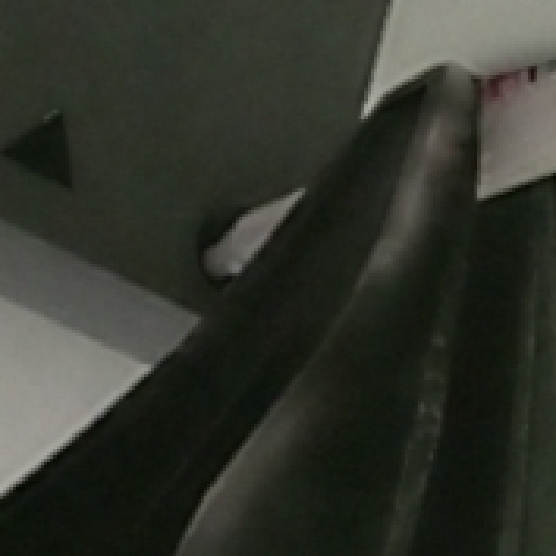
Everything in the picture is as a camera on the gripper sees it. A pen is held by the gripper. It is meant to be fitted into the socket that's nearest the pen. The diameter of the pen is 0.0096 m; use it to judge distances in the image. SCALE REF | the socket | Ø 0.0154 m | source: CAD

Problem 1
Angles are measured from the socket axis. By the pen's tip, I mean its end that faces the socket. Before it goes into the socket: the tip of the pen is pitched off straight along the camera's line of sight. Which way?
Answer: Toward the lens

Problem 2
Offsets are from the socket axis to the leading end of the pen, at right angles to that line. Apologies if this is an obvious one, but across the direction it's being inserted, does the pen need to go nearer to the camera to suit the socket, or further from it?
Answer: further
